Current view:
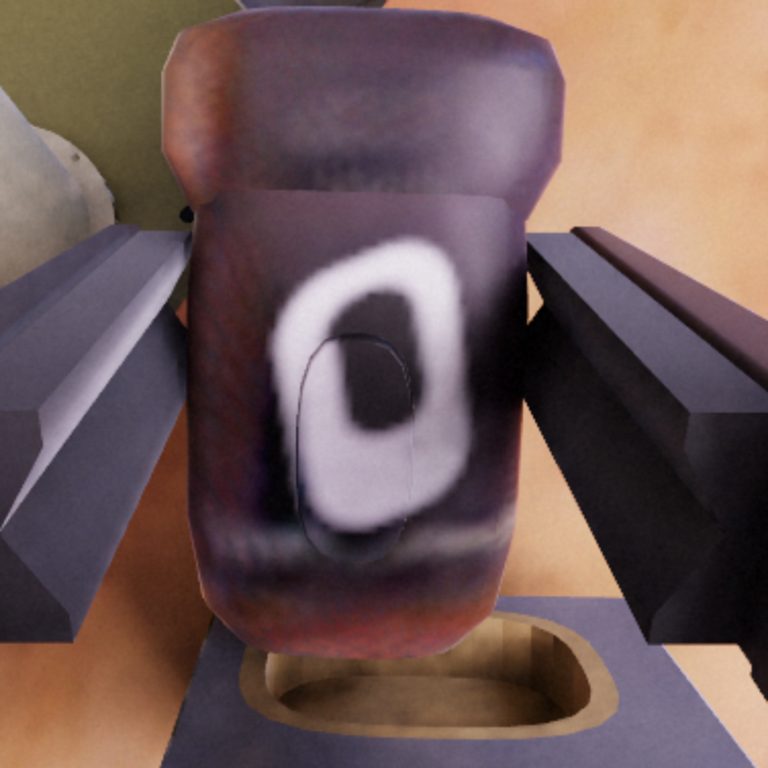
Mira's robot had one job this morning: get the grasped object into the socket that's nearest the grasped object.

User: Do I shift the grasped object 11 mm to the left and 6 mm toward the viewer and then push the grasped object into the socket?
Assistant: No. That move goes the wrong way. Shift the grasped object 11 mm to the right and 6 mm toward the viewer. Then push it straight in.
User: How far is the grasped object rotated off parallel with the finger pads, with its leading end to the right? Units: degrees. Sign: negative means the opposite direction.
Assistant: -1.2
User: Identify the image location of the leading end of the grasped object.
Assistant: (347, 631)
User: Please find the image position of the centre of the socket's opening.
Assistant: (424, 663)
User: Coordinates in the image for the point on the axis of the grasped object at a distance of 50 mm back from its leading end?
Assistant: (357, 305)
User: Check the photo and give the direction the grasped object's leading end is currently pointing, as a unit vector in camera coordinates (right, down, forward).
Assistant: [-0.03, 0.99, 0.10]
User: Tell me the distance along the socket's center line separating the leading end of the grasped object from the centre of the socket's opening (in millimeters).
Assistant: 0 mm
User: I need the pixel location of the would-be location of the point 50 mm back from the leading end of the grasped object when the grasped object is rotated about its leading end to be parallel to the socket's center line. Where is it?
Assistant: (353, 304)
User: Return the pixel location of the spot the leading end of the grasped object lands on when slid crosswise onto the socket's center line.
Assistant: (424, 660)
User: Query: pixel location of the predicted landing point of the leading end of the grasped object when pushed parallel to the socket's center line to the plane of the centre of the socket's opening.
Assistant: (347, 634)
